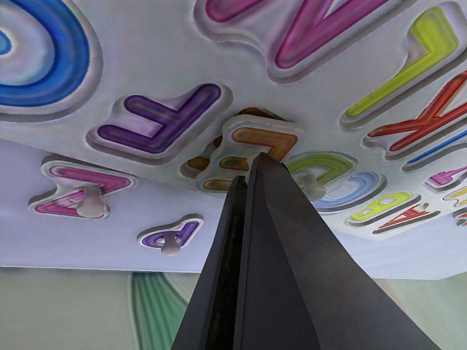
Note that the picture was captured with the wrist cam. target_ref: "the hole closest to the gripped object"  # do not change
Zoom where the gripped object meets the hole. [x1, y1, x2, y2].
[140, 20, 360, 240]
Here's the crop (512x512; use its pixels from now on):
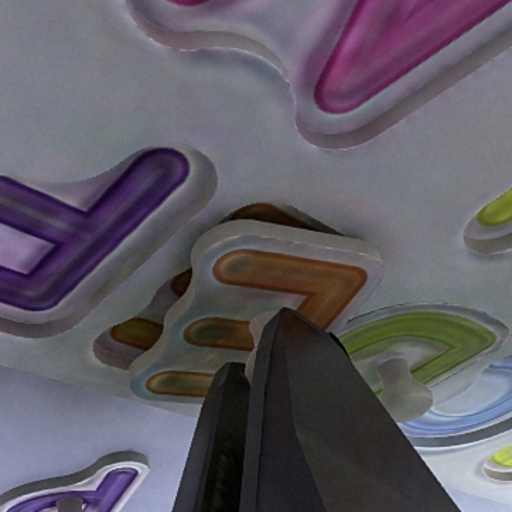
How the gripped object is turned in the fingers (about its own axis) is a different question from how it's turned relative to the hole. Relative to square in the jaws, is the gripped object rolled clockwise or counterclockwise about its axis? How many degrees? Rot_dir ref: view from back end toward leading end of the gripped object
Counterclockwise, 15°
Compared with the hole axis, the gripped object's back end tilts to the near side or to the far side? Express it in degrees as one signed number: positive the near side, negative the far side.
0
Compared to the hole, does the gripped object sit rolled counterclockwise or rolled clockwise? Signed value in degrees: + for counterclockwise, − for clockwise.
18
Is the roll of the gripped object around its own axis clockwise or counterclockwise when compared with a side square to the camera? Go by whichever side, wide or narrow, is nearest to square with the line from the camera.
Clockwise
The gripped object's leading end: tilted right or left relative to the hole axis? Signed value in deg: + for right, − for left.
0
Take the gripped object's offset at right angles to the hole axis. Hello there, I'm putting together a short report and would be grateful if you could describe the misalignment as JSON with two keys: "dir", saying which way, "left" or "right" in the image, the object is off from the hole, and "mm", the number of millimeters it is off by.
{"dir": "right", "mm": 2}
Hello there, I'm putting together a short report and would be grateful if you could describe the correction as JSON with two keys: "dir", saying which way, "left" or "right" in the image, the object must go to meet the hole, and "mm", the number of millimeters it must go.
{"dir": "left", "mm": 2}
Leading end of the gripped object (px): x=244, y=320
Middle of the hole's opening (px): x=231, y=311
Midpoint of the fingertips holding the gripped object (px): x=313, y=379
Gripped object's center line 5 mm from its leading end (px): x=250, y=345
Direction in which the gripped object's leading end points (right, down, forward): [-0.17, -0.83, 0.53]
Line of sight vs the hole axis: 55°
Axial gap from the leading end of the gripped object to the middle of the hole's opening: 2 mm
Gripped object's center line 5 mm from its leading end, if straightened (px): x=250, y=345
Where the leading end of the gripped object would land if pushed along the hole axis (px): x=242, y=310
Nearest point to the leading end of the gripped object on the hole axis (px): x=234, y=322
